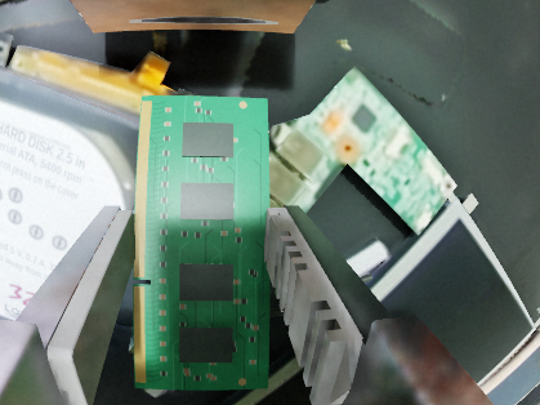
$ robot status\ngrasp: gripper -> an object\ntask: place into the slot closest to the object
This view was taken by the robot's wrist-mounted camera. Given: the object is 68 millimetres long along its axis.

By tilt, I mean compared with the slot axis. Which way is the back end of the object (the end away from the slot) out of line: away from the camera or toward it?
Toward it
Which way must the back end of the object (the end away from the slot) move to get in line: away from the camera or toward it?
Away from the camera
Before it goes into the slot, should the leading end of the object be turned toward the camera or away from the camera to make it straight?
toward
